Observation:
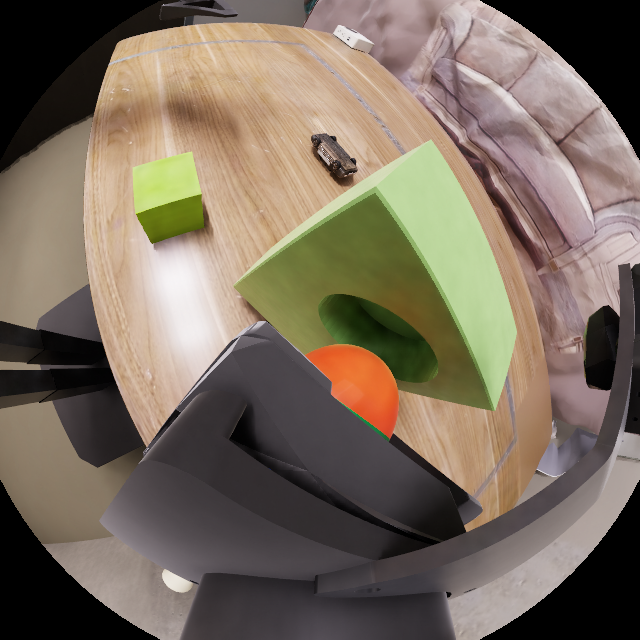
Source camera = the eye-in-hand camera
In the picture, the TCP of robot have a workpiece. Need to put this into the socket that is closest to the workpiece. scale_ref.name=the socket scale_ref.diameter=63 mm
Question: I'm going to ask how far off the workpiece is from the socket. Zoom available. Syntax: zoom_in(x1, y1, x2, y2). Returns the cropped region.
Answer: zoom_in(250, 230, 480, 460)
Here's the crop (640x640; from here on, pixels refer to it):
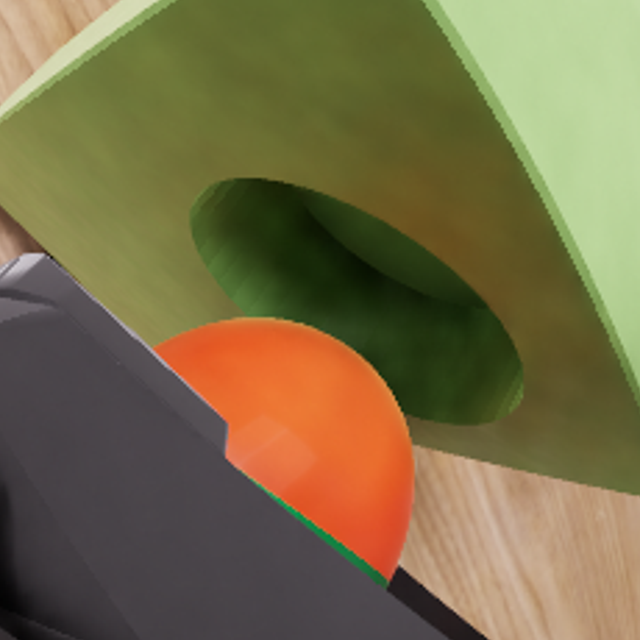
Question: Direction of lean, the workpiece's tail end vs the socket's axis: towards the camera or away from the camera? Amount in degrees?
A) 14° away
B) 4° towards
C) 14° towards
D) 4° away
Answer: D
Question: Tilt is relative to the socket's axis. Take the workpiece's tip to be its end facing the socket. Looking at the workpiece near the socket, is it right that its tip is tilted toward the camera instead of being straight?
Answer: Yes
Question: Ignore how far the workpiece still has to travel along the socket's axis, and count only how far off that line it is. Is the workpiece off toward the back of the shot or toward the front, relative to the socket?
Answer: Toward the back
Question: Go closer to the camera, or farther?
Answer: Closer.
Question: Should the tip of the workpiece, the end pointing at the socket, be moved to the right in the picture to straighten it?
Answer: No
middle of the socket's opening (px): (346, 317)
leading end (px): (343, 352)
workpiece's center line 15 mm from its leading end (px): (294, 419)
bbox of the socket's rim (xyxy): [189, 178, 523, 424]
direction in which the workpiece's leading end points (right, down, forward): [0.61, -0.74, 0.27]
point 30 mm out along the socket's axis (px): (244, 469)
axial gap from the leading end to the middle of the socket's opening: 1.0 mm
